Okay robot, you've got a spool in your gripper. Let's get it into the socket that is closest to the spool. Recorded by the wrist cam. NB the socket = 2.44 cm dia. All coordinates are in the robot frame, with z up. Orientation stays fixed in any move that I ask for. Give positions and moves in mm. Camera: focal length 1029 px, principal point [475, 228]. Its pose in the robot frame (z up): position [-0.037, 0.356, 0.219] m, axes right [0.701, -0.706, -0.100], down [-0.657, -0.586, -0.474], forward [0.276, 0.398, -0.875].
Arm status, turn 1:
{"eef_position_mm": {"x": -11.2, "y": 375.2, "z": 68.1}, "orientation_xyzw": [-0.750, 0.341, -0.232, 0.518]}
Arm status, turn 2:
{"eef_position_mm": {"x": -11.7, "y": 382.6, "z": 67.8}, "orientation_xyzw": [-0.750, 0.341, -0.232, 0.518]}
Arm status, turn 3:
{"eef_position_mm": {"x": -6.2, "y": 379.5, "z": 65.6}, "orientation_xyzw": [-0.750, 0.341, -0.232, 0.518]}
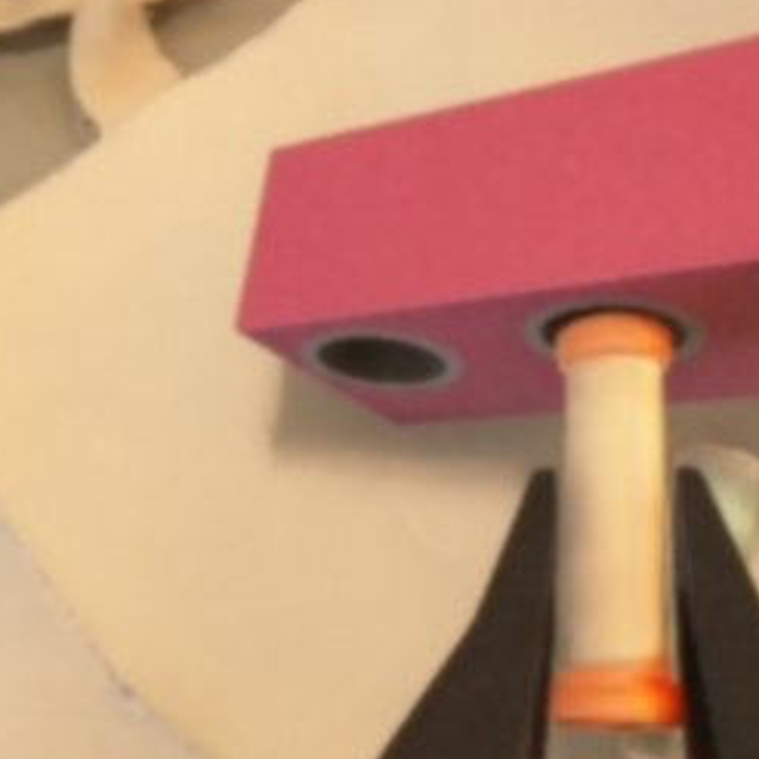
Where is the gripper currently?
{"x": -6.2, "y": 379.5, "z": 65.6}

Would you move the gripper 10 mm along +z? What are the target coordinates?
{"x": -6.2, "y": 379.5, "z": 75.6}
